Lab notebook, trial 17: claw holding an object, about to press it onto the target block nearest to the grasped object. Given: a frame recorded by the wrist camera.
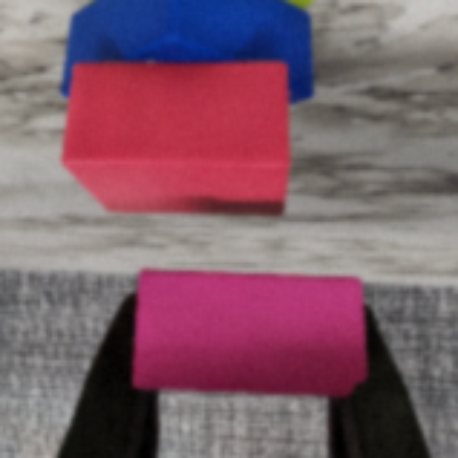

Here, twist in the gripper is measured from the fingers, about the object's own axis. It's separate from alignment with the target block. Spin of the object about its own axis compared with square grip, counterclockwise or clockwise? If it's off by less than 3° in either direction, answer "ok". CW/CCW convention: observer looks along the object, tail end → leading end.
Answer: Clockwise
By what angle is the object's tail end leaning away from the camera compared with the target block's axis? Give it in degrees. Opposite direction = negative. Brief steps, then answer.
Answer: If it were straight, the object would be seen about 83° from end-on
It's seen about 87° from end-on
Its tail end leans 87 - 83 = 4° away from the camera, so its leading end points toward the camera
So: 4
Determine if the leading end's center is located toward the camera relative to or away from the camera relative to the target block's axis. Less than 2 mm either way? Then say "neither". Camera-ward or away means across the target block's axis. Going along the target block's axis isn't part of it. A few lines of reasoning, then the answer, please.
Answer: Leading end at [242, 279], target block at [184, 194]
Gap along the axis ≈ 10.7 mm
Pushed straight on, it lands at [243, 209]
Its miss has a component of 13.1 px away from the camera
Scale that way ≈ 1.5 px/mm
Offset = 13.1 / 1.5 = 8.7 mm
So: Away
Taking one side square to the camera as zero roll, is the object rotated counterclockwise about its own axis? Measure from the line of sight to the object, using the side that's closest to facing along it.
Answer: No
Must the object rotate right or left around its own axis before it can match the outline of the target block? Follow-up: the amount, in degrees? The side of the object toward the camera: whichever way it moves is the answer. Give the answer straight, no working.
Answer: 6° left
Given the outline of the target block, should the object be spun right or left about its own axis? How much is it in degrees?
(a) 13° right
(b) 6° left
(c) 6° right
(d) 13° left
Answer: b
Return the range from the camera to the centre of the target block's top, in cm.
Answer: 10.1 cm
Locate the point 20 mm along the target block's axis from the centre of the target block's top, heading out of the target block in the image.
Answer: [177, 339]
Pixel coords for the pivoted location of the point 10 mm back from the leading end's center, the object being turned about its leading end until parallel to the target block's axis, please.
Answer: [242, 350]
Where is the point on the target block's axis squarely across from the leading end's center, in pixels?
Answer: [181, 268]
